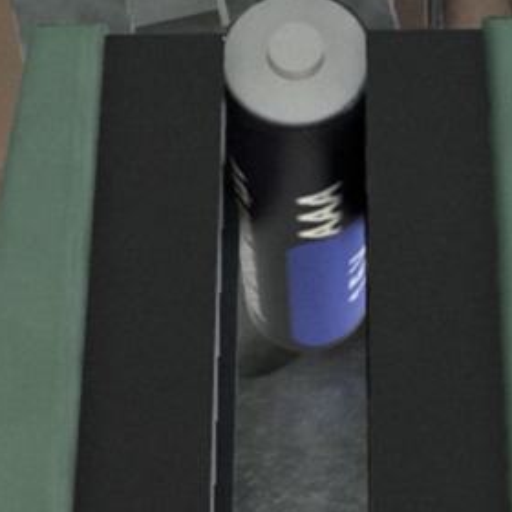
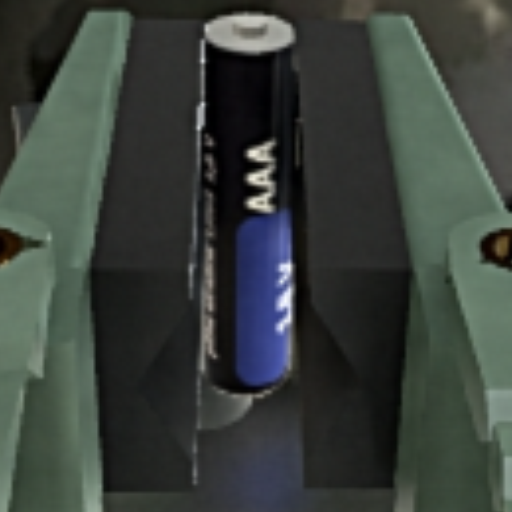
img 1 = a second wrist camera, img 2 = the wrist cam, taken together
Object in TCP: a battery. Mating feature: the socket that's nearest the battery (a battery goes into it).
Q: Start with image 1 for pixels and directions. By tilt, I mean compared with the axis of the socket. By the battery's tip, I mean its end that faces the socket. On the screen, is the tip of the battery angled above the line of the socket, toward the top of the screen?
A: No
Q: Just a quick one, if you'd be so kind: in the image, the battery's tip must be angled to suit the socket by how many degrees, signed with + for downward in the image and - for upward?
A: -7.9°
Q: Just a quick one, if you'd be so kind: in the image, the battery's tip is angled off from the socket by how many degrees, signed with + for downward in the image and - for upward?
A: +7.9°
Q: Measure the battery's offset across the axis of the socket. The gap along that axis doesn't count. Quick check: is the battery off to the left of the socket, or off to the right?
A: It's off to the right.
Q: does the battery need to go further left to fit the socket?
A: yes
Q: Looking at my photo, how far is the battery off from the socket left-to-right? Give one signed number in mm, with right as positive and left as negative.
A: +5 mm
